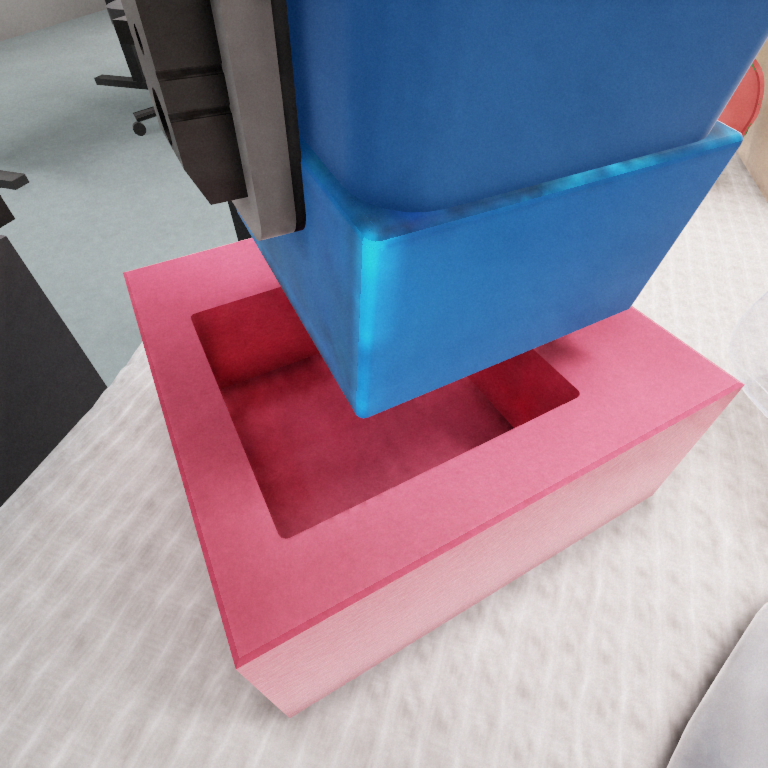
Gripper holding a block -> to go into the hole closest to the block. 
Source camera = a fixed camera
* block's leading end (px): (424, 255)
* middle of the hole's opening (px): (369, 351)
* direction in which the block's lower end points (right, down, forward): [-0.07, 0.59, 0.80]
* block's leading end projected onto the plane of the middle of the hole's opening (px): (420, 318)
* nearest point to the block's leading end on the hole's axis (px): (366, 287)
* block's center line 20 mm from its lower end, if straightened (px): (430, 163)

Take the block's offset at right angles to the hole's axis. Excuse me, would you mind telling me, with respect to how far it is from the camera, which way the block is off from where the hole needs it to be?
Too far from the camera

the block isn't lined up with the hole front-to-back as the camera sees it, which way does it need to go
forward, toward the camera

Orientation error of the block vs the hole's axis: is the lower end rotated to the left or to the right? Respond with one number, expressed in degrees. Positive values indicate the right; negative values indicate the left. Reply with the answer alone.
-5

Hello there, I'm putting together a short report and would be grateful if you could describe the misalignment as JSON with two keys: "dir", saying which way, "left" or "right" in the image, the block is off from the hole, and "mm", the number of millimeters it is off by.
{"dir": "right", "mm": 12.4}

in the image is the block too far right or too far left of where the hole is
too far right

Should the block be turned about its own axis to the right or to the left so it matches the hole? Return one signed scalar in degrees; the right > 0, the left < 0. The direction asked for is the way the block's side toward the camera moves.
0

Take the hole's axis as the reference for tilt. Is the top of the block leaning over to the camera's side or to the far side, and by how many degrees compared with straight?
To the camera's side, 6 degrees.

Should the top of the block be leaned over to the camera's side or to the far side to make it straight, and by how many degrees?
To the far side, 6 degrees.
